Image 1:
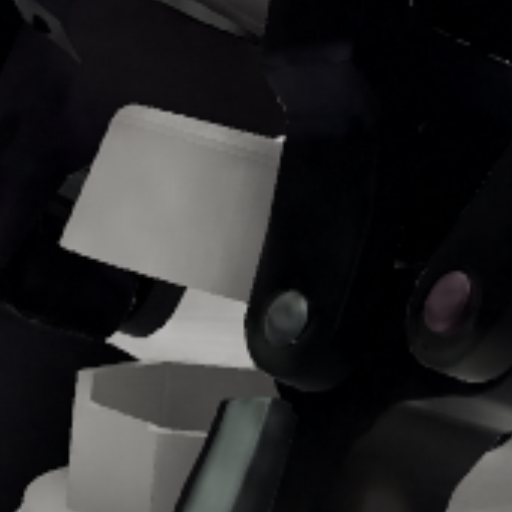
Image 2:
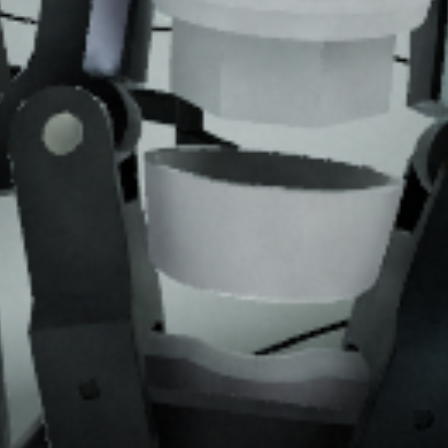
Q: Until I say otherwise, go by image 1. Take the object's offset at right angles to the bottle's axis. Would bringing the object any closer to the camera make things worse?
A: No

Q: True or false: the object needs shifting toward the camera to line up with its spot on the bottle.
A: True

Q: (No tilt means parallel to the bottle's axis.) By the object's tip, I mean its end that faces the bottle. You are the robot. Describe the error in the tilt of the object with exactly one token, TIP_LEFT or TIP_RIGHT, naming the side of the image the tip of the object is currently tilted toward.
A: TIP_LEFT

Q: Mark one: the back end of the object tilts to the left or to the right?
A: right

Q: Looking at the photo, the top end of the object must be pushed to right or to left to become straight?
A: left

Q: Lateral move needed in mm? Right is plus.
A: -0.9 mm

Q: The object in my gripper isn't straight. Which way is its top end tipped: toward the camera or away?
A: Away from the camera.

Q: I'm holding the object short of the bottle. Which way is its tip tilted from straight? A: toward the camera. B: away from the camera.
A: A

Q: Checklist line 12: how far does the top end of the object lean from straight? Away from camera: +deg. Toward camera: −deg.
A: 11.2°
